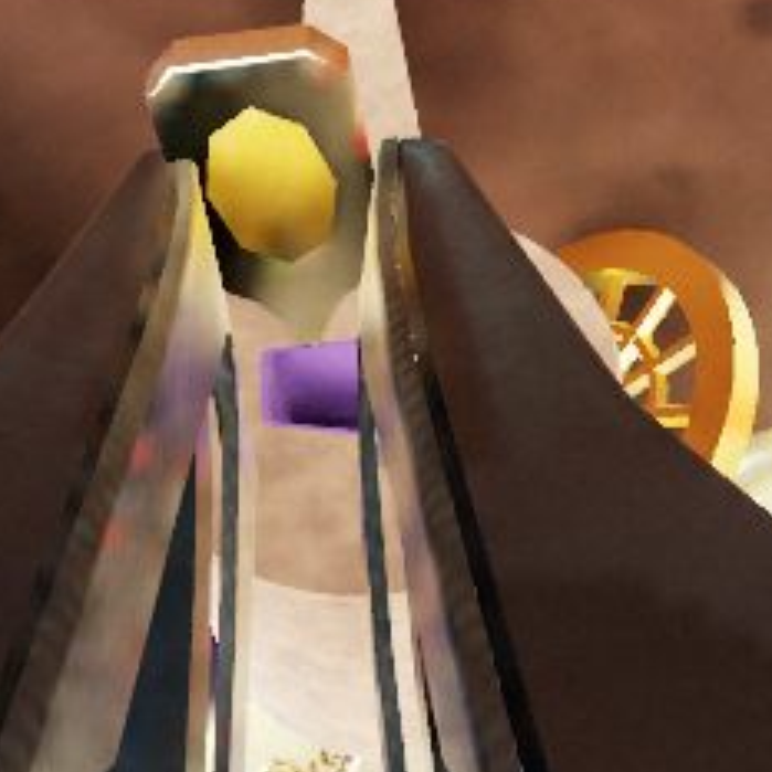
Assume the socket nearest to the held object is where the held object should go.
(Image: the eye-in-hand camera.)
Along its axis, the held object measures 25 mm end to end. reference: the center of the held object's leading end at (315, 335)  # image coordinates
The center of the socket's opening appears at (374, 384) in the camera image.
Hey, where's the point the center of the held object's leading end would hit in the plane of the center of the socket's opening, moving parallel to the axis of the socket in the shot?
(360, 513)

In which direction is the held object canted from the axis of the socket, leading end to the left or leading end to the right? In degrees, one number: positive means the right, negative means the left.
1

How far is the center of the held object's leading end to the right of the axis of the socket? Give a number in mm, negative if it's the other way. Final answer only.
-3.4

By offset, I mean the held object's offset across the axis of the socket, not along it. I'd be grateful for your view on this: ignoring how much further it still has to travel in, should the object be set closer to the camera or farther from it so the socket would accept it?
farther

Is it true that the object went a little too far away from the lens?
No

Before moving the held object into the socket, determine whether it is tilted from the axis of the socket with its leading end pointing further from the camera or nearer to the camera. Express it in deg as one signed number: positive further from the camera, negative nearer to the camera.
-4

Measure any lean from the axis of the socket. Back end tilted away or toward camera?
away
